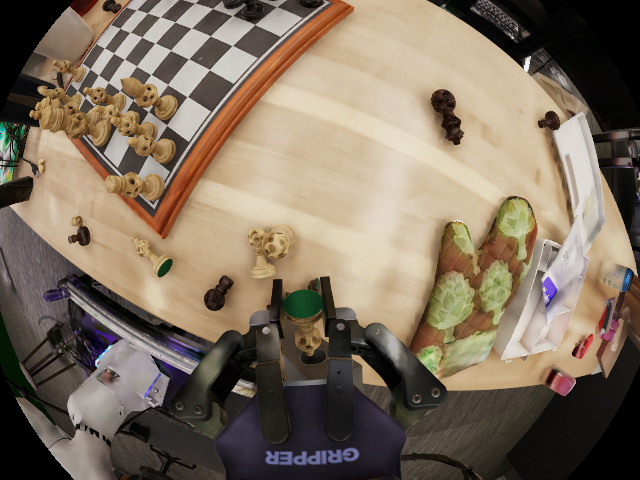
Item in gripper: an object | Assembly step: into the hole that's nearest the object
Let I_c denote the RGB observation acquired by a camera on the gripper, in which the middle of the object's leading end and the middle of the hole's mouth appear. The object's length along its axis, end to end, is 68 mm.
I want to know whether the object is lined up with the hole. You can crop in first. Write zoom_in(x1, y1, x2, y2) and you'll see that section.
zoom_in(250, 260, 380, 390)
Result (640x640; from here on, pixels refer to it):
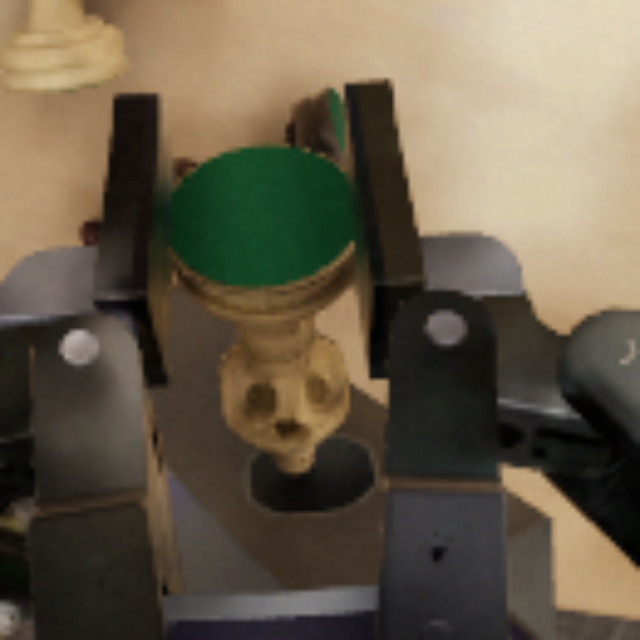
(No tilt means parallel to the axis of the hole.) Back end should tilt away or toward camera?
away
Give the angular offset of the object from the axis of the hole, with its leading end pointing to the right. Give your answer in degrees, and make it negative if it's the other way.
0
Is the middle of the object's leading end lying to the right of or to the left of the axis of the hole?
Left
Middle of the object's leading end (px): (294, 463)
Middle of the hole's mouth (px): (311, 473)
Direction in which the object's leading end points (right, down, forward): [0.05, 0.85, 0.52]
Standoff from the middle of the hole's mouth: 3 mm
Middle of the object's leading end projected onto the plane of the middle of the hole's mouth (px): (296, 474)
